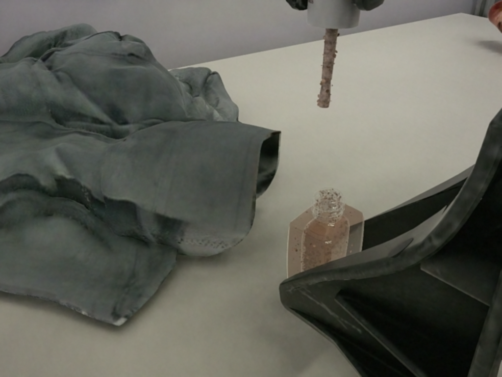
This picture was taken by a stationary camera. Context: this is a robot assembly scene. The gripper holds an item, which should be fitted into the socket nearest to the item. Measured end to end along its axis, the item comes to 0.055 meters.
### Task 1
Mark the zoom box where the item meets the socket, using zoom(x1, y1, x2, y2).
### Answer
zoom(230, 0, 470, 240)
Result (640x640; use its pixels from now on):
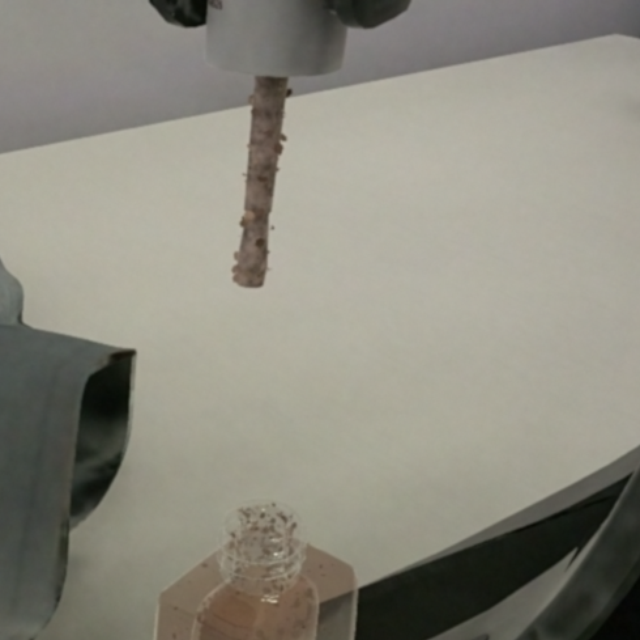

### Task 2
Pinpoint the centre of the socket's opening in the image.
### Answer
[263, 518]

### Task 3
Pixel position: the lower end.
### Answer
[247, 288]

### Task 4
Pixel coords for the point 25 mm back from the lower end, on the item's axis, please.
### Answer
[270, 63]

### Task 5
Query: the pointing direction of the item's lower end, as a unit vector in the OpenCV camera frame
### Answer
[-0.02, 0.86, 0.51]

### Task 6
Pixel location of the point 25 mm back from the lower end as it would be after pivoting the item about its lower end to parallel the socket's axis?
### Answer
[259, 66]

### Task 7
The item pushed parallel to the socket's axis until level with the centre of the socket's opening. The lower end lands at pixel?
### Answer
[234, 532]

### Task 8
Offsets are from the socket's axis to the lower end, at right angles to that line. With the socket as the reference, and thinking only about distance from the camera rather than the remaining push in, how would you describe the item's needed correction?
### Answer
Further from the camera

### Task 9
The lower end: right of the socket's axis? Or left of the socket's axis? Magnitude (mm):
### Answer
Left, 4 mm

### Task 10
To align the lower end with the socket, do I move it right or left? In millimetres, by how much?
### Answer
Right, 4 mm

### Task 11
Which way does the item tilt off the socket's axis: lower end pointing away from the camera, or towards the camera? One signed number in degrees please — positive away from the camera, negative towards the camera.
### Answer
-3

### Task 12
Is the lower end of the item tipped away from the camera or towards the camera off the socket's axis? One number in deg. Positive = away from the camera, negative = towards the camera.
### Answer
-3

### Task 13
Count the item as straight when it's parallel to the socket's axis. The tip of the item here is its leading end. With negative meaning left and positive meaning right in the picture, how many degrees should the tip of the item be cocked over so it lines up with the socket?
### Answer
3°

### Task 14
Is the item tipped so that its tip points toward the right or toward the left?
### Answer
Its tip points toward the left.

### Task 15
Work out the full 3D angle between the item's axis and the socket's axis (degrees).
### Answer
4°
